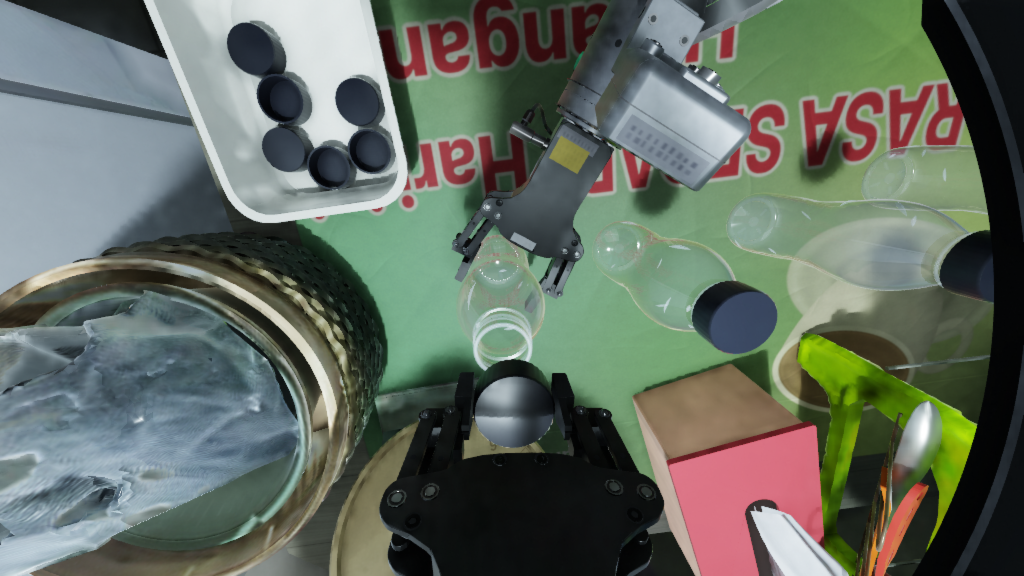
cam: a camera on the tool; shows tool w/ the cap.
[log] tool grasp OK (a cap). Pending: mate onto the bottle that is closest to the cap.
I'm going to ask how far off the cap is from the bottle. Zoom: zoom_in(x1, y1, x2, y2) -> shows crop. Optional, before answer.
zoom_in(450, 290, 640, 480)
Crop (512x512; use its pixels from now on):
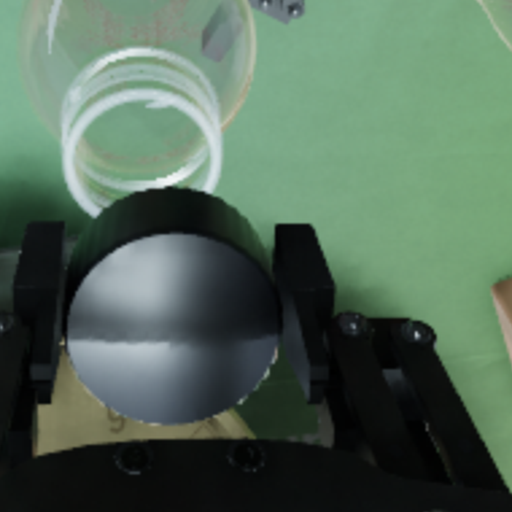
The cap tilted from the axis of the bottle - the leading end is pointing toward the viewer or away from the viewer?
away
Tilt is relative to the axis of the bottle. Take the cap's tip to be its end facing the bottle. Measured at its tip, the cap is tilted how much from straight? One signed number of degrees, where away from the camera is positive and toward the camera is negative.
+6°
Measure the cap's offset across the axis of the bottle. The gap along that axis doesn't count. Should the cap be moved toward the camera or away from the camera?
toward the camera
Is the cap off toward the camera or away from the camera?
away from the camera
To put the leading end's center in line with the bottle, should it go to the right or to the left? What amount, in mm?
left, 3.6 mm
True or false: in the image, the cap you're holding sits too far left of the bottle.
False
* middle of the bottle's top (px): (142, 164)
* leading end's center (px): (168, 280)
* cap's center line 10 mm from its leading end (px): (171, 308)
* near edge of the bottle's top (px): (137, 90)
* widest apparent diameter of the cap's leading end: 204 px
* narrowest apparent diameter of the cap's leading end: 184 px
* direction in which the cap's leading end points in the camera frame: [-0.05, -0.21, 0.98]
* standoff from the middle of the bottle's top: 16.6 mm
